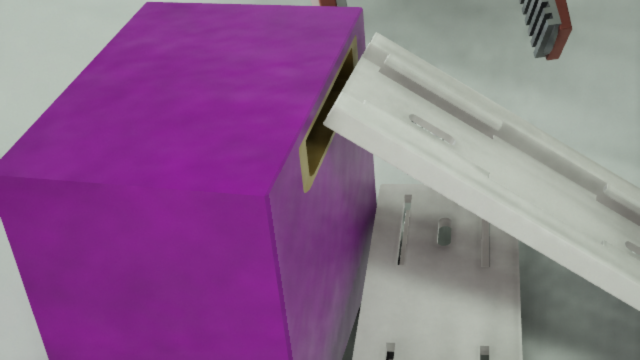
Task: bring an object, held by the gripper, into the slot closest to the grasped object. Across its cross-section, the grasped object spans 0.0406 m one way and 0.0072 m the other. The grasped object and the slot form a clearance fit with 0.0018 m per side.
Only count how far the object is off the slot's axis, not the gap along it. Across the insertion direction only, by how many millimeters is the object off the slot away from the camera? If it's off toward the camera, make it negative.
+3.5 mm
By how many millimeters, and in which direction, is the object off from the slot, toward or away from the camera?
3.5 mm away from the camera
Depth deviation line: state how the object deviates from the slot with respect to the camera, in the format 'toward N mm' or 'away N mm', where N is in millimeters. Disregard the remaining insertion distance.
away 3.5 mm
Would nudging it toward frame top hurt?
Yes
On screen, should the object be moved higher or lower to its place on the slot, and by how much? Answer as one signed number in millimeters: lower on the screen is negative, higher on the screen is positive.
-8.4 mm
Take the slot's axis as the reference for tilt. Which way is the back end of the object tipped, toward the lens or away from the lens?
Away from the lens
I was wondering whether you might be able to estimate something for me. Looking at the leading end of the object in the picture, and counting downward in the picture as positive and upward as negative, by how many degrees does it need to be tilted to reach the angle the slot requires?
+27.7°
